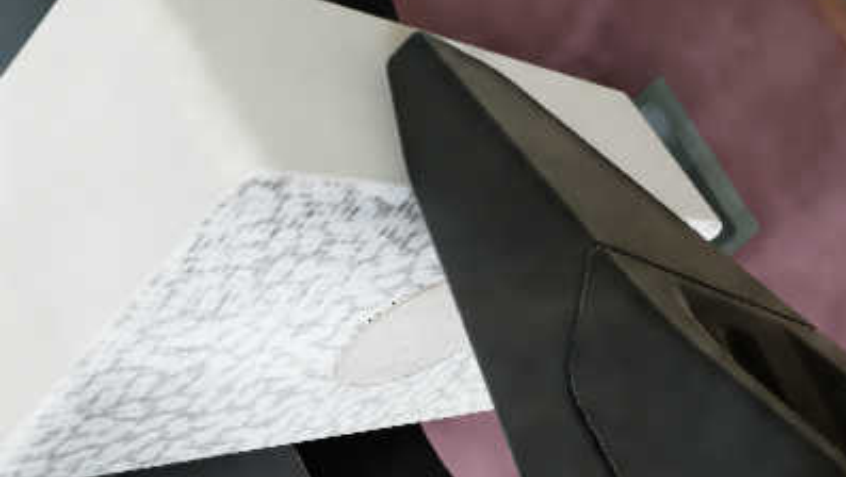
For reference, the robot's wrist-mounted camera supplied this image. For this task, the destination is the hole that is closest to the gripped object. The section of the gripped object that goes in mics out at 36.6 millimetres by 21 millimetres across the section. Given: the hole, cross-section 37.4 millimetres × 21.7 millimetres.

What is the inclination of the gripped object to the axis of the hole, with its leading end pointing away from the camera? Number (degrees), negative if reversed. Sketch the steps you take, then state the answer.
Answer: Leading end at [576, 253]
50 mm back along its center line: [258, 238]
If it were straight, that would be at [209, 239]
The difference has a component of 44.6 px towards the camera
At about 7.17 px/mm, that's 44.6 / 7.17 = 6.2 mm
Its rear end leans asin(6.2 / 50) = 7° that way, so its leading end points away from the camera
Answer: 7

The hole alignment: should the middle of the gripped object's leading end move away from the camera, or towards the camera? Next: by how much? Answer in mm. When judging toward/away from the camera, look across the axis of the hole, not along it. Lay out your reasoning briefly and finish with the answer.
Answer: Leading end at [576, 253], hole at [598, 249]
Gap along the axis ≈ 9.0 mm
Pushed straight in, it lands at [619, 254]
Its miss has a component of 21.6 px towards the camera
Scale that way ≈ 6.05 px/mm
Offset = 21.6 / 6.05 = 3.6 mm
Answer: away, 3.6 mm

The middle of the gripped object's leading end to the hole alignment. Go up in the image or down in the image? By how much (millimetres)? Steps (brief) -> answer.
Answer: Leading end at [576, 253], hole at [598, 249]
Gap along the axis ≈ 9.0 mm
Pushed straight in, it lands at [619, 254]
Its miss has a component of 4.1 px down in the image
Scale that way ≈ 7.6 px/mm
Offset = 4.1 / 7.6 = 0.5 mm
Answer: up, 0.5 mm

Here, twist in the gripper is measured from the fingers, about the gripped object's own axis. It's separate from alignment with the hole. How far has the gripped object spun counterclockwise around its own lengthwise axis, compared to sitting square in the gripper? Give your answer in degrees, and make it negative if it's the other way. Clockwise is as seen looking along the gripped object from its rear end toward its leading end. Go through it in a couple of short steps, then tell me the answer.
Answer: Across its leading end, its midline runs from [532, 188] to [621, 320]
Square in the fingers, that would run from [534, 186] to [619, 322]
So it's rolled about 1° counterclockwise
Answer: 1

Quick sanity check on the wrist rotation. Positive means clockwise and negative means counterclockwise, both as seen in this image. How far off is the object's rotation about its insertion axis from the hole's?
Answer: -3°

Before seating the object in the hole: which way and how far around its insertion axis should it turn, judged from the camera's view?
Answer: clockwise 3°

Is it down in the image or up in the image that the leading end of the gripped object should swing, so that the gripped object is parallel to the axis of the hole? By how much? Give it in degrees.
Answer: 0 degrees

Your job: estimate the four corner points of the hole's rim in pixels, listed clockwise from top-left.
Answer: [479, 264], [654, 95], [737, 232], [545, 393]

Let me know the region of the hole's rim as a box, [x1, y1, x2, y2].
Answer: [479, 95, 737, 393]

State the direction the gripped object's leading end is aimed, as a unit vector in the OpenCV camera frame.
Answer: [0.45, 0.00, 0.90]
